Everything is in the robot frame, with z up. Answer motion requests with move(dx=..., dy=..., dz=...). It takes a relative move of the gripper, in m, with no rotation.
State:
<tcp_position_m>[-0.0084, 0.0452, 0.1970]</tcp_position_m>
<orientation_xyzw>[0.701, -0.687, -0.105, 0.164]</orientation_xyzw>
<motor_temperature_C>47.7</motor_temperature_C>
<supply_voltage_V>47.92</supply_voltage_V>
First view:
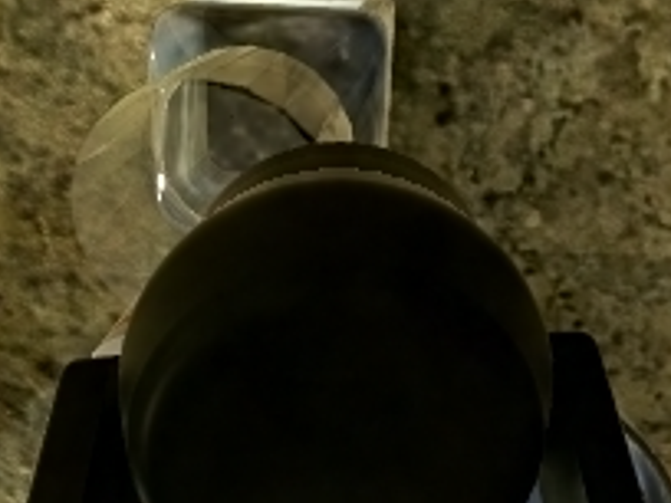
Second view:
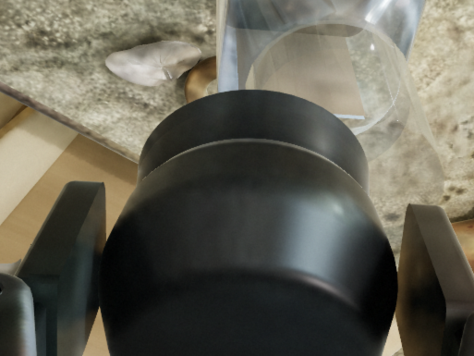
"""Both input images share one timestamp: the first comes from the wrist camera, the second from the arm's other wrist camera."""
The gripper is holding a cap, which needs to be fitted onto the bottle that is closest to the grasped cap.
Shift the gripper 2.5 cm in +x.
move(dx=0.0250, dy=0.0000, dz=0.0000)
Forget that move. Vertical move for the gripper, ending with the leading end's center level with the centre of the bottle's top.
move(dx=0.0000, dy=0.0000, dz=-0.0057)
